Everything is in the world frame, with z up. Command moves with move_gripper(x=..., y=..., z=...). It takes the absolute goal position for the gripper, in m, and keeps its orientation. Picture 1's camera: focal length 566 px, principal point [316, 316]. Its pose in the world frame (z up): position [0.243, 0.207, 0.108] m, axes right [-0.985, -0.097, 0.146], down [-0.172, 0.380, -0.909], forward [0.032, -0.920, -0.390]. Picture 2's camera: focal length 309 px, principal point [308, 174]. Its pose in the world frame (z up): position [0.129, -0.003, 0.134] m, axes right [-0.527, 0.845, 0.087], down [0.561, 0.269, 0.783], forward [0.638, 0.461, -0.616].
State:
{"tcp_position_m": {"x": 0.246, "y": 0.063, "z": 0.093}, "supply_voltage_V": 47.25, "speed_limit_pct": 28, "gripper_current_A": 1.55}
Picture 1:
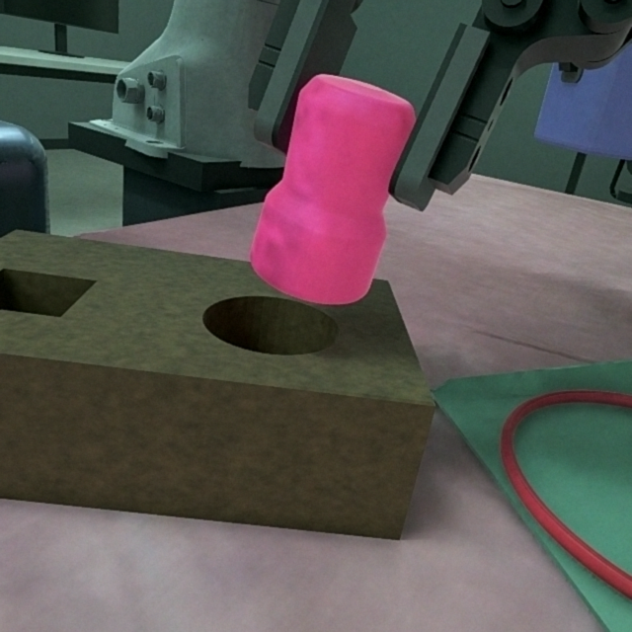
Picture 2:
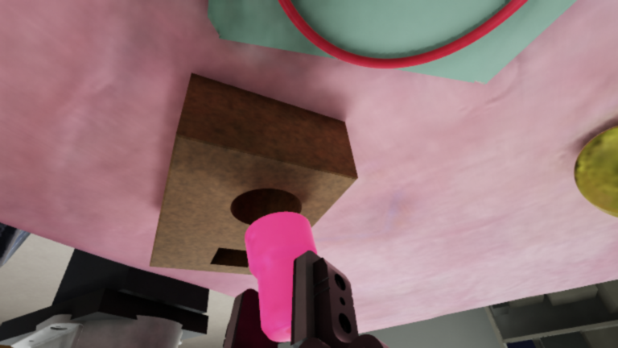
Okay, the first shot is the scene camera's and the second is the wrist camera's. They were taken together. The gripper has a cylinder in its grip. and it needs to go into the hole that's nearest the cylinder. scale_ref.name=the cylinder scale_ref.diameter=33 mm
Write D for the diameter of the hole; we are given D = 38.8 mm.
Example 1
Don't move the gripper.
move_gripper(x=0.246, y=0.063, z=0.093)
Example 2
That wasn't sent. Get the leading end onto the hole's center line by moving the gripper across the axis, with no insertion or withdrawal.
move_gripper(x=0.254, y=0.061, z=0.093)
